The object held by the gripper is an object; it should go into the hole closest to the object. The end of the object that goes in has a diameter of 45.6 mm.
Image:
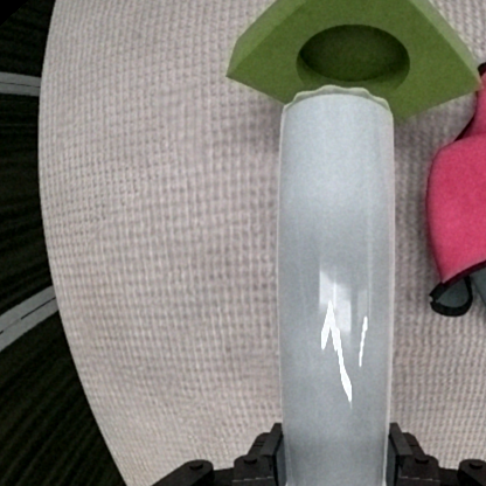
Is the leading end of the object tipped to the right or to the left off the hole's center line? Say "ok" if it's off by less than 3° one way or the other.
ok

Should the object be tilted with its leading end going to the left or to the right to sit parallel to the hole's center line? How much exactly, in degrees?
Left, 1°

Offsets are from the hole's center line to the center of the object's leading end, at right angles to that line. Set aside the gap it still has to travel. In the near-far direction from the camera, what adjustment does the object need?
Move it nearer the camera.

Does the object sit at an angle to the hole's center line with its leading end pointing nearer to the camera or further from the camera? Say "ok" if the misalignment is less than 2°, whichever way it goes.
Nearer
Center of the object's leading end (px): [337, 112]
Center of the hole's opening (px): [353, 66]
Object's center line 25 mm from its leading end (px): [336, 163]
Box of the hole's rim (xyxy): [296, 24, 409, 101]
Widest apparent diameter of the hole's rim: 114 px
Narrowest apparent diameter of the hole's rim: 77 px
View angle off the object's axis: 60°
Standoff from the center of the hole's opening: 30 mm
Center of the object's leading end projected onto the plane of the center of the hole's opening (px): [337, 70]
